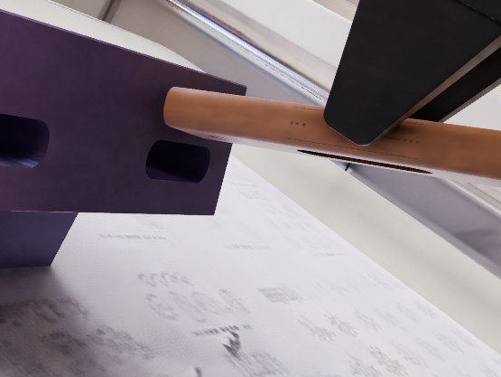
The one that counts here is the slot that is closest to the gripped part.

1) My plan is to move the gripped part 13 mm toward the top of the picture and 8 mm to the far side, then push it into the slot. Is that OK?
Not yet. That move goes the wrong way. Tilt the gripped part's rear end 6° toward the bottom of the picture and 7° to the near side, pivoting on its leading end. Twist it 4° counterclockwise, as seen from its rear end. Shift the gripped part 13 mm toward the bottom of the picture and 8 mm to the far side. Then slide it straight in.
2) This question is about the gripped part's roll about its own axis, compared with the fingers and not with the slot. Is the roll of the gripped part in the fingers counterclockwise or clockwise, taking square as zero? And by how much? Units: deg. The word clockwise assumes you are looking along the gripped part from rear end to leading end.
Clockwise, 5°
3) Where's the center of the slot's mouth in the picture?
(179, 162)
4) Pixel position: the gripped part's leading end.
(190, 113)
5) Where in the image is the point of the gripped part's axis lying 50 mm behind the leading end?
(390, 144)
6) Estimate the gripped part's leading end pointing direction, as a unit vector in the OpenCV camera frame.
[-0.87, -0.15, 0.47]
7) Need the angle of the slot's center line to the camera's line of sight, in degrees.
57°
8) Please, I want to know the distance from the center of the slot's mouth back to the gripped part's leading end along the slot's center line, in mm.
4 mm
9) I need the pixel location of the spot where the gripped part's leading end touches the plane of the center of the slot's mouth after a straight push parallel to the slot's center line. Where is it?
(177, 110)
